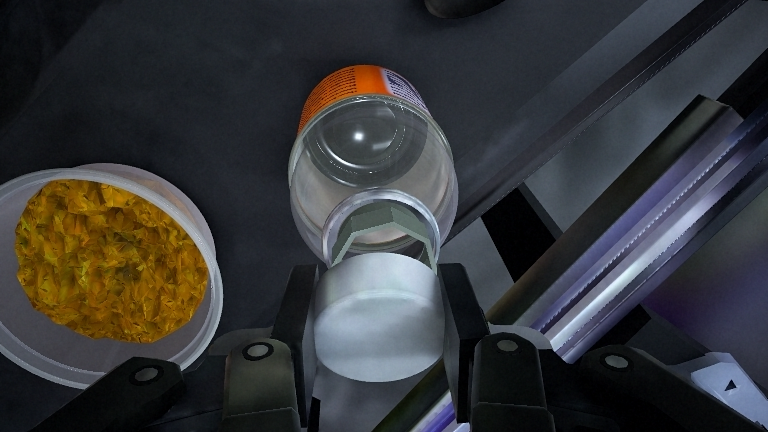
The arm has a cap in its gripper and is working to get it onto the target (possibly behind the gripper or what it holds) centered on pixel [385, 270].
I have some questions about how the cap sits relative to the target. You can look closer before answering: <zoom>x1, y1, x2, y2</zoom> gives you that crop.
<zoom>240, 200, 470, 430</zoom>
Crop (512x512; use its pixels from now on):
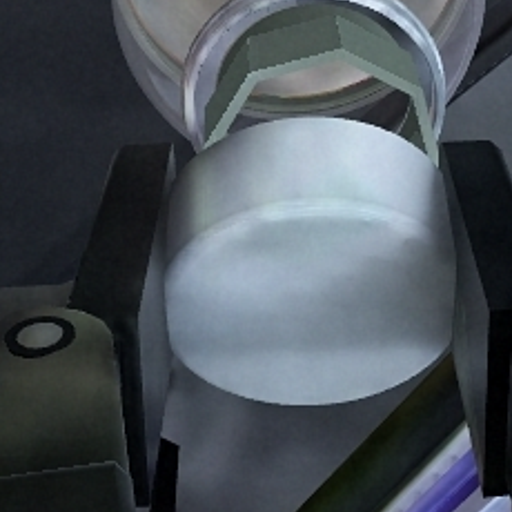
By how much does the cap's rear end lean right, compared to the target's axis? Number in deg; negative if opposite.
-2
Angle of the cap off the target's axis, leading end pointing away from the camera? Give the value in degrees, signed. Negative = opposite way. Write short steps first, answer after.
If it were straight, the cap would be seen about 33° from end-on
It's seen about 48° from end-on
Its rear end leans 48 - 33 = 15° away from the camera, so its leading end points towards the camera
So: -15
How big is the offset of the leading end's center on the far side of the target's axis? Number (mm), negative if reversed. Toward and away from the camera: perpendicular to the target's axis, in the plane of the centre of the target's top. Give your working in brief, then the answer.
Leading end at (307, 223), target at (324, 156)
Gap along the axis ≈ 7.6 mm
Pushed straight on, it lands at (304, 189)
Its miss has a component of 30.4 px away from the camera
Scale that way ≈ 7.1 px/mm
Offset = 30.4 / 7.1 = 4.3 mm
So: 4.3
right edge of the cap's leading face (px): (455, 209)
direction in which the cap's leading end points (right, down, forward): [-0.05, -0.63, 0.77]
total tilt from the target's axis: 15°
